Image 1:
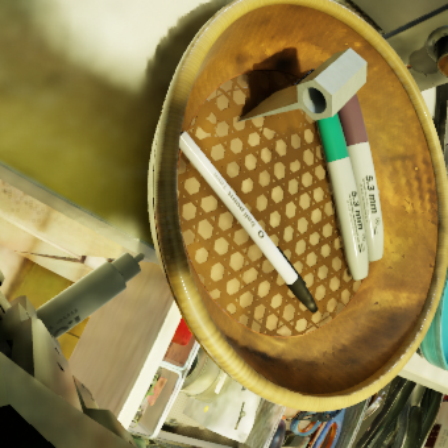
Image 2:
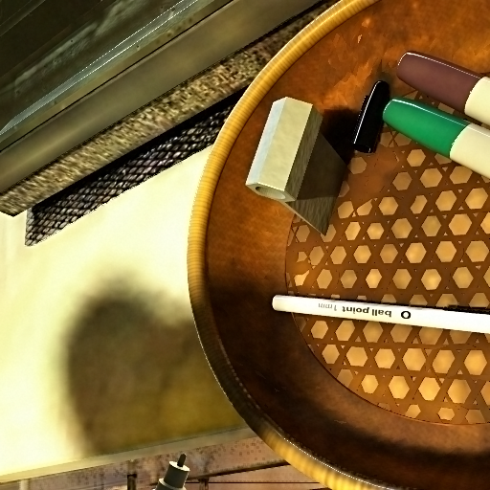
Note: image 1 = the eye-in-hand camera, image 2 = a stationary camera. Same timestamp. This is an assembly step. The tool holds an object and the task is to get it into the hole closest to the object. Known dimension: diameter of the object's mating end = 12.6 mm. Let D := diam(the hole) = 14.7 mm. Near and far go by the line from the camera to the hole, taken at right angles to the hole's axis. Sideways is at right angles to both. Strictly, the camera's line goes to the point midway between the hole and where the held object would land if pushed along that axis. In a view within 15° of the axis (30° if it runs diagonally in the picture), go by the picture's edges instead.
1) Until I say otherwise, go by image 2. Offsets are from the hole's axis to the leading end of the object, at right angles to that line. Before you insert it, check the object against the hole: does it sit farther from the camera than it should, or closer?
Closer
